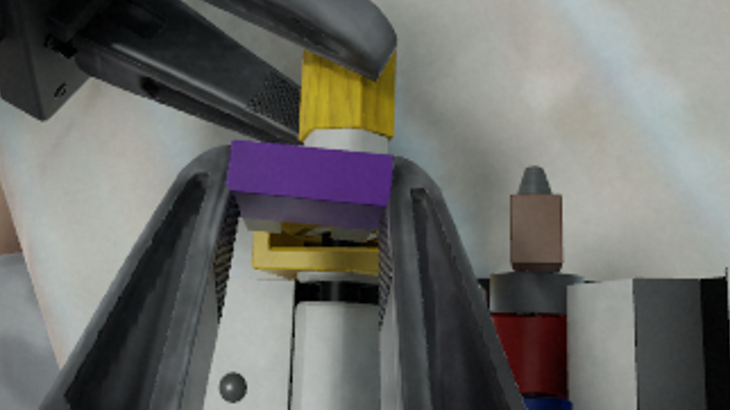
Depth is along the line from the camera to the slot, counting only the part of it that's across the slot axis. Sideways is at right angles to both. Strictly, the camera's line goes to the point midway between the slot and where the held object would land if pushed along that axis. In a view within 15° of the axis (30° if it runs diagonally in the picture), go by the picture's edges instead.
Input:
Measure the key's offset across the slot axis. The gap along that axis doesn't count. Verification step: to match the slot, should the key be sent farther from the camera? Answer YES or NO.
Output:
NO

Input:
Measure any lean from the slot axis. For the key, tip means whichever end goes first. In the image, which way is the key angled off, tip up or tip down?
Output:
Tip down

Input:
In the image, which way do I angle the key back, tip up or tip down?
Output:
Tip up

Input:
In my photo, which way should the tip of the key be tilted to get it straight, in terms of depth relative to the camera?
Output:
Toward the camera

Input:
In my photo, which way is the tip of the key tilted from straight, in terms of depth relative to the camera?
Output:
Away from the camera

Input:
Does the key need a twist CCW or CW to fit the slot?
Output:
It needs a 2° twist CCW.

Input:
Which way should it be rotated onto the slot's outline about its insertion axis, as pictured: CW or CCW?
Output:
CCW

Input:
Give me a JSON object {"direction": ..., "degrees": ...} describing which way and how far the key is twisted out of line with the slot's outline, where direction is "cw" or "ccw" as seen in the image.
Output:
{"direction": "cw", "degrees": 2}
